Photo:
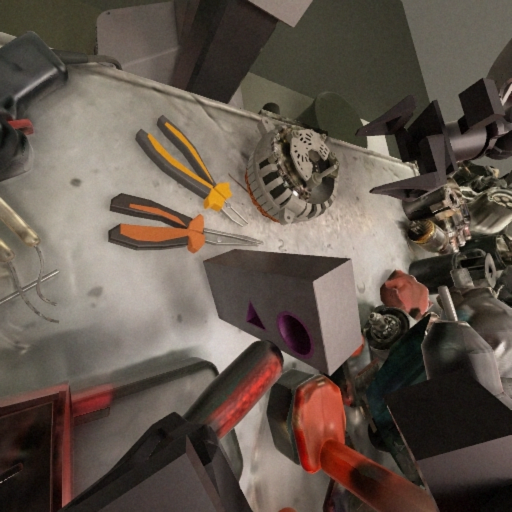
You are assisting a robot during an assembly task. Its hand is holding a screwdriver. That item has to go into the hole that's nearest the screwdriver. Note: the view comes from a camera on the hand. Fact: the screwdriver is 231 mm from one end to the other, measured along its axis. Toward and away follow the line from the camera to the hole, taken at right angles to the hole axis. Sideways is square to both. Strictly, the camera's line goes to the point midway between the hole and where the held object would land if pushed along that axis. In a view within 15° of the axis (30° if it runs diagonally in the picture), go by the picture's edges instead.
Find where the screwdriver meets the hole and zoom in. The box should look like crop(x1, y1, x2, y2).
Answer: crop(170, 260, 360, 450)
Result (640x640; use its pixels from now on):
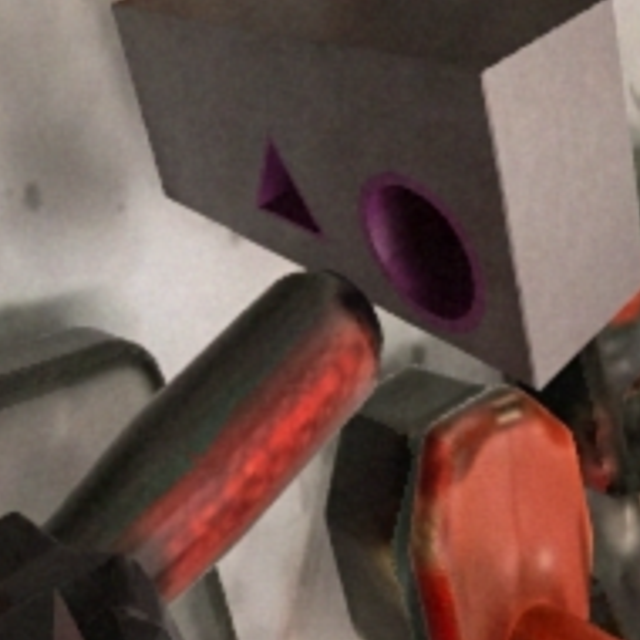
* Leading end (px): (347, 307)
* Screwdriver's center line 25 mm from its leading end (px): (273, 391)
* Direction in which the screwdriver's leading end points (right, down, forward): [0.64, -0.43, 0.64]
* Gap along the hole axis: 21.7 mm
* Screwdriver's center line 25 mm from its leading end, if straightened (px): (258, 373)
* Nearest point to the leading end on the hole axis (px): (351, 302)
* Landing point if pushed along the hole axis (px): (414, 258)
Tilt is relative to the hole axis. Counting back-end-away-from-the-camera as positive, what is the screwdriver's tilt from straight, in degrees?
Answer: -2 degrees
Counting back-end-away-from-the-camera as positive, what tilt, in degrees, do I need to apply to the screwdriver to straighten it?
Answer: 2 degrees
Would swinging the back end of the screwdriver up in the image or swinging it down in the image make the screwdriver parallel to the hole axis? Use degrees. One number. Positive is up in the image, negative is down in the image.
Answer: 10
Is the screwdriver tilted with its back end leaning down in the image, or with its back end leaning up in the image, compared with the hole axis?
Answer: Down
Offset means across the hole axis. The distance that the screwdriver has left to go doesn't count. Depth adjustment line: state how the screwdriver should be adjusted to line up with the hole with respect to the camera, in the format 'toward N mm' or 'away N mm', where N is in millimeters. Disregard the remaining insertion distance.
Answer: toward 3.0 mm
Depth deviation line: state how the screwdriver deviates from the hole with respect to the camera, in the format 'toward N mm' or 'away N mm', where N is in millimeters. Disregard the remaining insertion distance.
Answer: away 3.0 mm
